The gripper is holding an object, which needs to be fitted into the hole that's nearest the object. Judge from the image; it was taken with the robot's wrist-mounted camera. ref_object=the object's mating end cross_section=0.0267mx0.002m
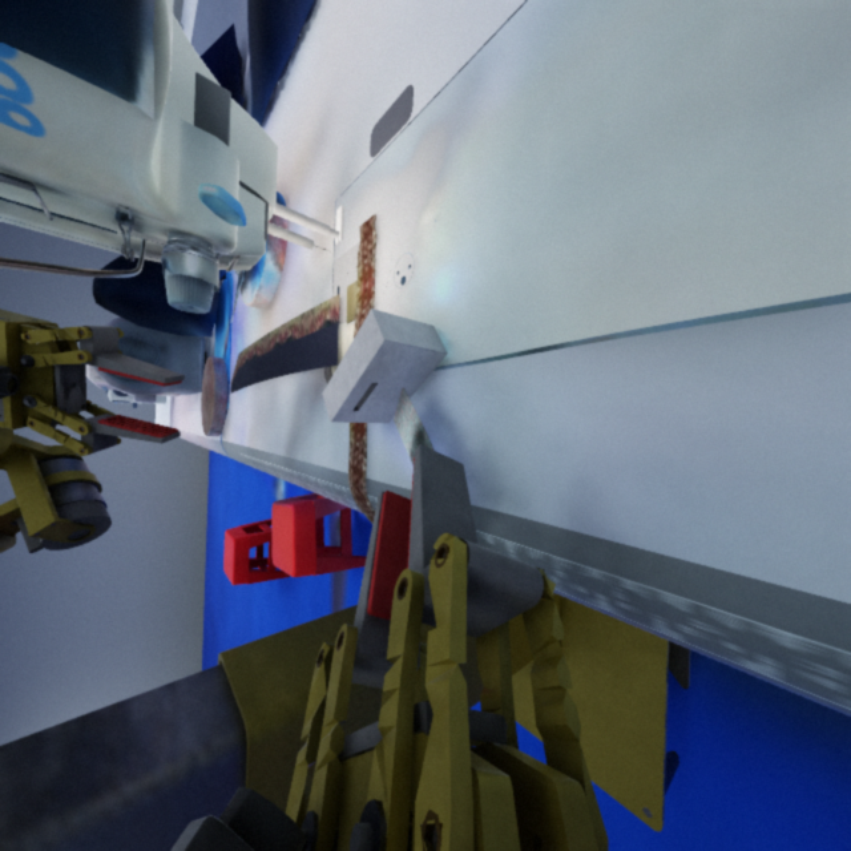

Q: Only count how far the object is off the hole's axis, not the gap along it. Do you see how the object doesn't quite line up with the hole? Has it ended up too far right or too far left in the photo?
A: It's ended up too far right.

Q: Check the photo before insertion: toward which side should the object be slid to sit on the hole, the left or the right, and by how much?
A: The left, 17.7 mm

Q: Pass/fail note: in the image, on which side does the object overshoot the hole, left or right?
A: Right

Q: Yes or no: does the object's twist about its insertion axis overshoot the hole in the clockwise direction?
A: No

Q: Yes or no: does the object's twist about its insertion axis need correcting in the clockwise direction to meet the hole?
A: Yes

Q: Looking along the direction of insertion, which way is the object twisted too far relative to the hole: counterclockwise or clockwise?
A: counterclockwise

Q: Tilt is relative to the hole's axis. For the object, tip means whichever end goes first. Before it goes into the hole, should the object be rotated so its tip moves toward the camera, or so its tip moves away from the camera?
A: It should be rotated so its tip moves toward the camera.

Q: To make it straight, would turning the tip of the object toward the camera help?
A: Yes

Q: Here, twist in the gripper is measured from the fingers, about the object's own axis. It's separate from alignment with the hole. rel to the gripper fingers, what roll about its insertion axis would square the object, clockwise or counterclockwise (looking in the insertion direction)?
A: clockwise
